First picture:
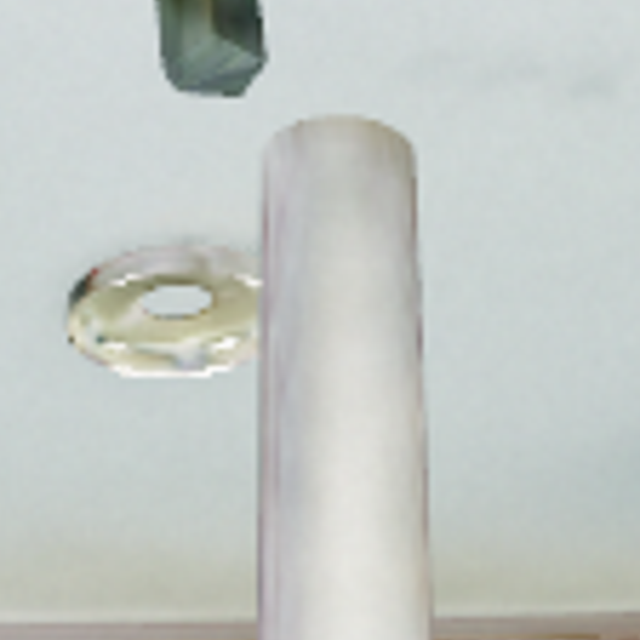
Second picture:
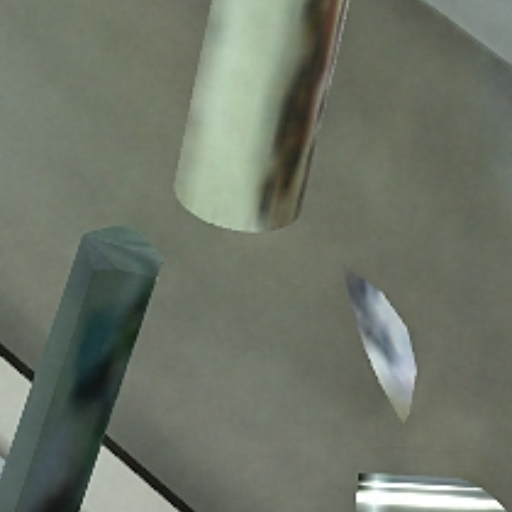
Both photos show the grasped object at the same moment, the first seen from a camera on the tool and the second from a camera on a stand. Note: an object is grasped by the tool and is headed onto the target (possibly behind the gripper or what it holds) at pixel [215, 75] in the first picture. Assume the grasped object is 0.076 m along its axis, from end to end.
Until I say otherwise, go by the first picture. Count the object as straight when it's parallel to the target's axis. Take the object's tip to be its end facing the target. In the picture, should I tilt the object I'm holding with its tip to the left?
Yes

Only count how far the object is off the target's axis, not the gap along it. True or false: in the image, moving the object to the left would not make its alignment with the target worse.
True

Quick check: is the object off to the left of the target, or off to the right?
It's off to the right.

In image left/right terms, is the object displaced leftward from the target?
No

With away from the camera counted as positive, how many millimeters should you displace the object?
1.6 mm

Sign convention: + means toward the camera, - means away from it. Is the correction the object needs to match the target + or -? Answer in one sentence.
The correction is -.
